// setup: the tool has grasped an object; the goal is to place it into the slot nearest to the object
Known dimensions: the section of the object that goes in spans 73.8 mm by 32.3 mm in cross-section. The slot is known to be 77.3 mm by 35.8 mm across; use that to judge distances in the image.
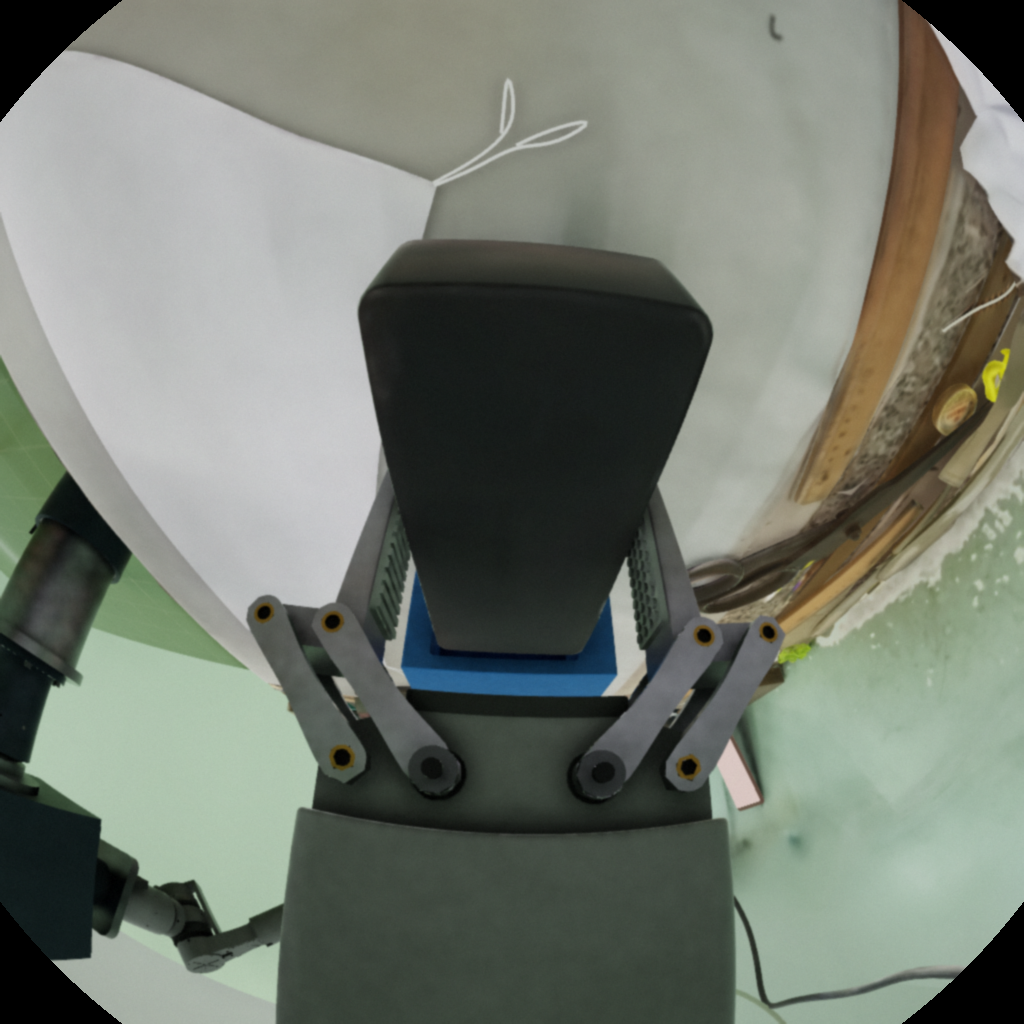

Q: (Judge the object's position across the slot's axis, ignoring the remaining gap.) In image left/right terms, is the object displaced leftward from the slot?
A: No
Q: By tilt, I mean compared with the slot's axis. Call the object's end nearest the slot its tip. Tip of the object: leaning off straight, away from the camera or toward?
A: Away
